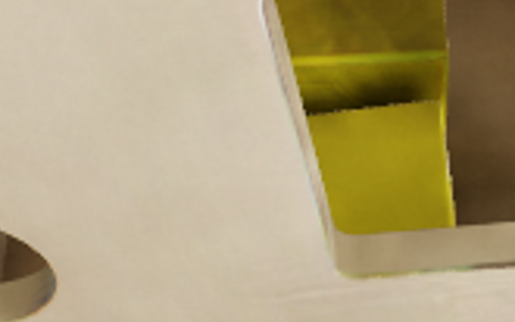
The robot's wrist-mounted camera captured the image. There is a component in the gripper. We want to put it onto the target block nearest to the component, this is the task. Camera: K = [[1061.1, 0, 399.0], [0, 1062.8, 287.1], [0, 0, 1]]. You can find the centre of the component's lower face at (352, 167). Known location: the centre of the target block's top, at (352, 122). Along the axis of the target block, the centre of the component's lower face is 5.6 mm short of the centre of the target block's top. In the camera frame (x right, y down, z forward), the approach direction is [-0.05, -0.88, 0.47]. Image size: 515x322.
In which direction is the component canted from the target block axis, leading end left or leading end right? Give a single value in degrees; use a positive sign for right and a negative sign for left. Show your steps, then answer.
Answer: Leading end at (352, 167)
10 mm back along its center line: (355, 222)
If it were straight, that would be at (354, 223)
The difference has a component of 0.7 px right
At about 6.7 px/mm, that's 0.7 / 6.7 = 0.1 mm
Its tail end leans asin(0.1 / 10) = 1° that way, so its leading end points left
Answer: -1
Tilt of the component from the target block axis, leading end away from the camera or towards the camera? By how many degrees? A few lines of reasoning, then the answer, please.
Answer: If it were straight, the component would be seen about 55° from end-on
It's seen about 55° from end-on
Its tail end leans 55 - 55 = 0°
Answer: 0 deg
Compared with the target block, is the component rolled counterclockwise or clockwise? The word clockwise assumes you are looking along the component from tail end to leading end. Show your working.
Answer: Across its leading end, its midline runs from (259, 178) to (447, 156)
Matched to the target block, that would run from (257, 173) to (448, 162)
So it's rolled about 6° counterclockwise
Answer: counterclockwise
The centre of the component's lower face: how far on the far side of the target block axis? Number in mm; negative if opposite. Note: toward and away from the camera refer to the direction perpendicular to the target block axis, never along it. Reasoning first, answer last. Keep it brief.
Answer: Leading end at (352, 167), target block at (352, 122)
Gap along the axis ≈ 5.6 mm
Pushed straight on, it lands at (351, 138)
Its miss has a component of 15.6 px away from the camera
Scale that way ≈ 3.9 px/mm
Offset = 15.6 / 3.9 = 4.0 mm
Answer: 4.0
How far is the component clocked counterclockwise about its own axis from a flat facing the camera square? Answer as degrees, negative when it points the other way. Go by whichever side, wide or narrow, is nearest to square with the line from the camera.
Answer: 7
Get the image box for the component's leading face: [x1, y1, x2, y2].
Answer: [235, 97, 454, 227]
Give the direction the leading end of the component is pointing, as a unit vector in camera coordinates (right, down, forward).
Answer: [-0.06, -0.88, 0.48]
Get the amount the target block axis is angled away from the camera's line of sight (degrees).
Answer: 53 deg
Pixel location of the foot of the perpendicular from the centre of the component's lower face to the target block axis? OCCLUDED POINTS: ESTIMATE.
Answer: (353, 152)
